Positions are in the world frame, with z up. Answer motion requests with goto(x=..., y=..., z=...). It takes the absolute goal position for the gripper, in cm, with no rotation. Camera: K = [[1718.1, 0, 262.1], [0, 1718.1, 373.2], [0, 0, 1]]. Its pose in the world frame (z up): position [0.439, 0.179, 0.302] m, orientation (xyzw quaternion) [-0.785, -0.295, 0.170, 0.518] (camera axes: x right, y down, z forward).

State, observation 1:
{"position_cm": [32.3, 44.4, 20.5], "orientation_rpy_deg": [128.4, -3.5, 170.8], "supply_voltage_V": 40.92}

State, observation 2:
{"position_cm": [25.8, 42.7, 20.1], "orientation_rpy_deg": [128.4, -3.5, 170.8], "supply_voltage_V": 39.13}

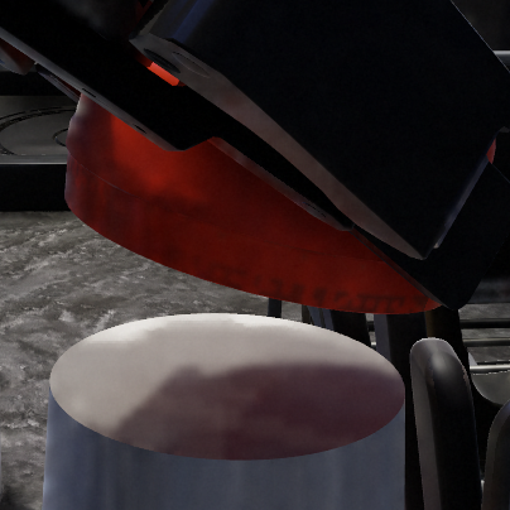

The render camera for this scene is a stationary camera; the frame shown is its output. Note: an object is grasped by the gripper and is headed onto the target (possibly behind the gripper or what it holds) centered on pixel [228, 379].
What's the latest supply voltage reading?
39.13 V
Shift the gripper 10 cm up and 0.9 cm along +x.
goto(x=26.7, y=42.7, z=30.1)
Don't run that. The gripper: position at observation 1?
[32.3, 44.4, 20.5]
